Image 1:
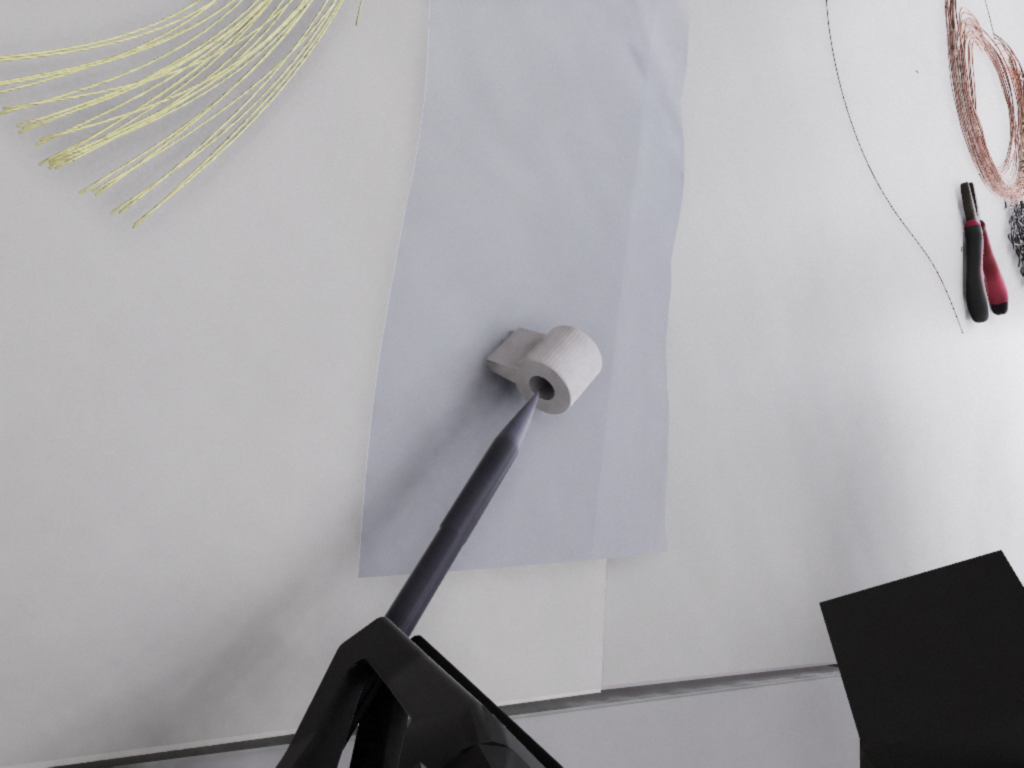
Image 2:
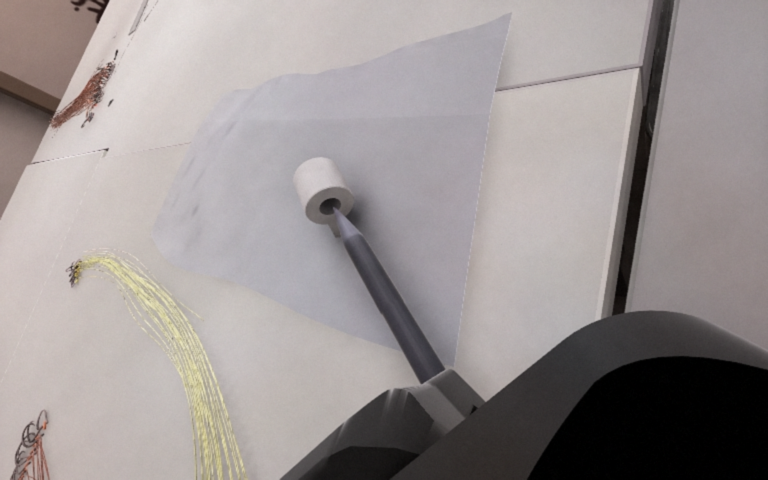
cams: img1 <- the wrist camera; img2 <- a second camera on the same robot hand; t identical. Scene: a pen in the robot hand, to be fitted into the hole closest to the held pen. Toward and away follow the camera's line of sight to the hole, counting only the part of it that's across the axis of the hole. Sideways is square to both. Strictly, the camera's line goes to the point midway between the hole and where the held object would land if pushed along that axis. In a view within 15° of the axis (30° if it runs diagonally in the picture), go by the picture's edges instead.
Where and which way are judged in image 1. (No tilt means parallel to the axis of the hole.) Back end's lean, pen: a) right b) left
a
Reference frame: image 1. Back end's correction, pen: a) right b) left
b
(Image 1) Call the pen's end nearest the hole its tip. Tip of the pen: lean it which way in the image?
Right
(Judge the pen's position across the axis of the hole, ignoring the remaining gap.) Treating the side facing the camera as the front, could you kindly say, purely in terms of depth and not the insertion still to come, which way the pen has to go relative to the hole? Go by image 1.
Toward the front
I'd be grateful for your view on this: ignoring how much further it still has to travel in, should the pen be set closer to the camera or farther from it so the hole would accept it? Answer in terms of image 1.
closer
